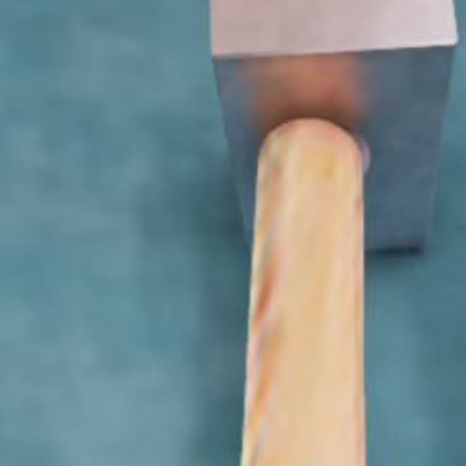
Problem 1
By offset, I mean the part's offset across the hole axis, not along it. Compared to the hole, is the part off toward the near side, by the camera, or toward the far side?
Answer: Toward the near side, 6 mm.

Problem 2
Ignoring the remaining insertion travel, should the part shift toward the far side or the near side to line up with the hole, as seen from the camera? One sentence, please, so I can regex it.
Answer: It should shift toward the far side.

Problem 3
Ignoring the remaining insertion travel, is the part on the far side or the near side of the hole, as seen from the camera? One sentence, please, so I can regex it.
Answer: It is on the near side.

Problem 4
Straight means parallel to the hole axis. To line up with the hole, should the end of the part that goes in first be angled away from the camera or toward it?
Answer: toward

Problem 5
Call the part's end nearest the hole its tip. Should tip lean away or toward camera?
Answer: toward

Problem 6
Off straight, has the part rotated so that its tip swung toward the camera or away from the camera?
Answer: Away from the camera

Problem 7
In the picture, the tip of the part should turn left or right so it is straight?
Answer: left

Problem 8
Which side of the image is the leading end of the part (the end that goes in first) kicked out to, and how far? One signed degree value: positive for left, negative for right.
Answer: -4°

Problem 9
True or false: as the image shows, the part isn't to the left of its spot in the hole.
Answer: False

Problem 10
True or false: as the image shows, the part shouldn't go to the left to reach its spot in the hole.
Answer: True

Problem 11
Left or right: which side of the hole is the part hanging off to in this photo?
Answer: left
